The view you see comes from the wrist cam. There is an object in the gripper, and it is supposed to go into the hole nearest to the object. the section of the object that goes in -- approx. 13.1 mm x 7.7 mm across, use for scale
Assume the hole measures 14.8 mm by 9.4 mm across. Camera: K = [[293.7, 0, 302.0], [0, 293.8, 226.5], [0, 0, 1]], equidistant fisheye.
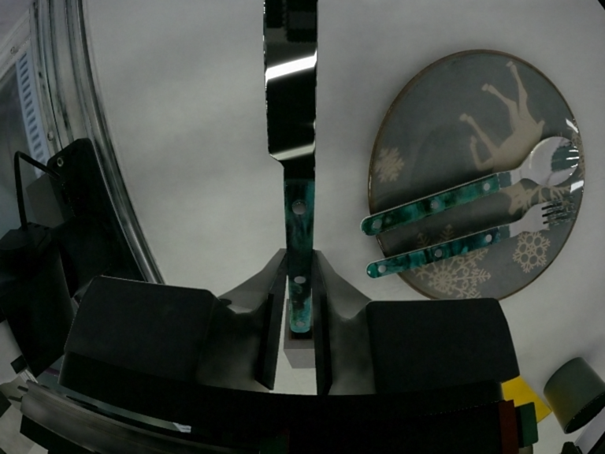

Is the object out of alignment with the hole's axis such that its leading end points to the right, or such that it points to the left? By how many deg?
left, 7°

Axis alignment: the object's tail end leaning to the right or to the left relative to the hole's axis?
right

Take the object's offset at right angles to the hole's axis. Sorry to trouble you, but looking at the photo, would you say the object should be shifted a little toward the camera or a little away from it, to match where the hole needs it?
toward

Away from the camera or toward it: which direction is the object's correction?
Toward the camera.

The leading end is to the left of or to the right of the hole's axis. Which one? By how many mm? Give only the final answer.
left, 0.1 mm

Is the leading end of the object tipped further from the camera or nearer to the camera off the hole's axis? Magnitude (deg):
nearer, 2°

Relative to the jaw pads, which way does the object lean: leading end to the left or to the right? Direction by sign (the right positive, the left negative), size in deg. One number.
1
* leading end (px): (300, 328)
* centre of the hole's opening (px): (301, 333)
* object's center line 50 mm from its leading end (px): (300, 284)
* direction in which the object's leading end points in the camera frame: [0.00, 0.75, 0.66]
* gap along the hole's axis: 5.4 mm
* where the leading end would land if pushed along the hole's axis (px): (301, 331)
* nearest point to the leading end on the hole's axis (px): (300, 330)
